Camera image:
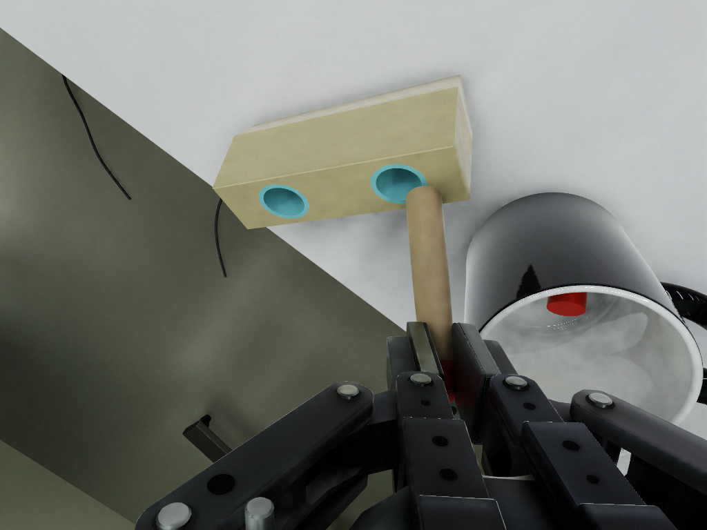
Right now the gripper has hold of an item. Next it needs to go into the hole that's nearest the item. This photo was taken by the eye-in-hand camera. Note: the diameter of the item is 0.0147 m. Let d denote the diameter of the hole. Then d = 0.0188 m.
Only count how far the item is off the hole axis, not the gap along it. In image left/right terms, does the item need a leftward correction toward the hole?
Yes
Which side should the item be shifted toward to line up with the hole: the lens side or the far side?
the lens side
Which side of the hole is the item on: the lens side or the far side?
the far side
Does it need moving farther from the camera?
No.
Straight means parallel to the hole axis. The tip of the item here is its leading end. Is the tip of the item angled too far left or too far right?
Too far left
